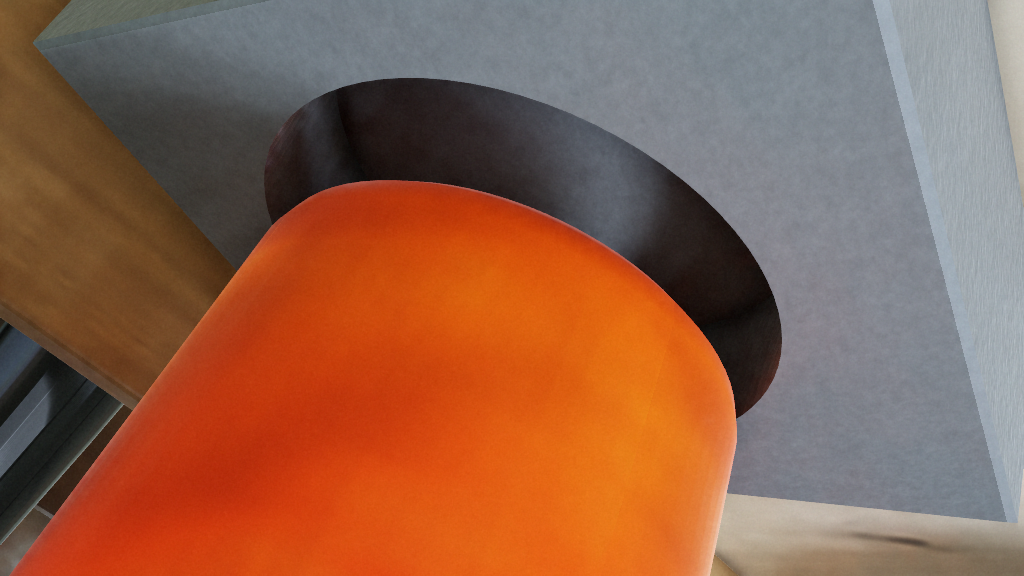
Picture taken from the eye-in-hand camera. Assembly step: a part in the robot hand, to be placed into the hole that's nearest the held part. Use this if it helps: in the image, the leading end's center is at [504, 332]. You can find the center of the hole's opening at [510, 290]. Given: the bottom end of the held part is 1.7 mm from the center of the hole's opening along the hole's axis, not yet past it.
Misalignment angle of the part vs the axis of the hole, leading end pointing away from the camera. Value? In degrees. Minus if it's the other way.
-0.9
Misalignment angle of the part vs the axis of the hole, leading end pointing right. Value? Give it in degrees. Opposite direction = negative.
0.3
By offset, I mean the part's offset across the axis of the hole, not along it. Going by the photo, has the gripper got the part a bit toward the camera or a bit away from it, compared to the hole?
A bit away from the camera, 7.4 mm.
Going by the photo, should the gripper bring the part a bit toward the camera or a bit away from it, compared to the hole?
A bit toward the camera, 7.4 mm.
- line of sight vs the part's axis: 60.4 deg
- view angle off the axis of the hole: 57.4 deg
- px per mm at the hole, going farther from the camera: 4.3
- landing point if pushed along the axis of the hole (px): [509, 322]
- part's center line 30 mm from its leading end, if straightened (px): [413, 536]
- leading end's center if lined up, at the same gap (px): [505, 300]
